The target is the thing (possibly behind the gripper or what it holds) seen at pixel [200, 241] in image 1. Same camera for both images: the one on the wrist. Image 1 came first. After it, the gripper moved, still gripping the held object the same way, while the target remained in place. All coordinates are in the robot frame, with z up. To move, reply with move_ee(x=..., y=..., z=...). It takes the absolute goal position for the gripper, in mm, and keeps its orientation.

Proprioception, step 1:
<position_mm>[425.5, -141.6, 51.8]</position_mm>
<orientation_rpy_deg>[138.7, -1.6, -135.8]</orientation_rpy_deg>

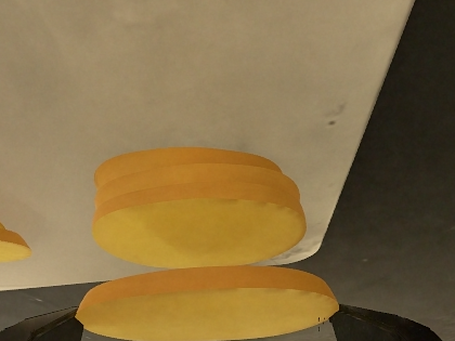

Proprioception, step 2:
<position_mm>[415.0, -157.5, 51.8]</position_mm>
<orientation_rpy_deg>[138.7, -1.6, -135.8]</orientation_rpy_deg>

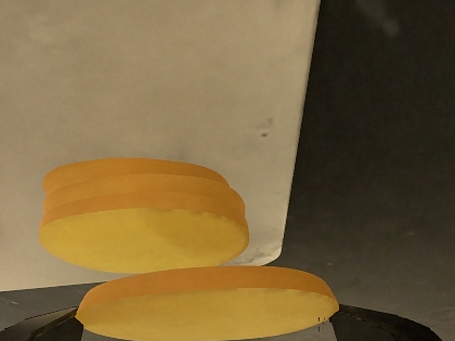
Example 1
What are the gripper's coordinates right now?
[415.0, -157.5, 51.8]
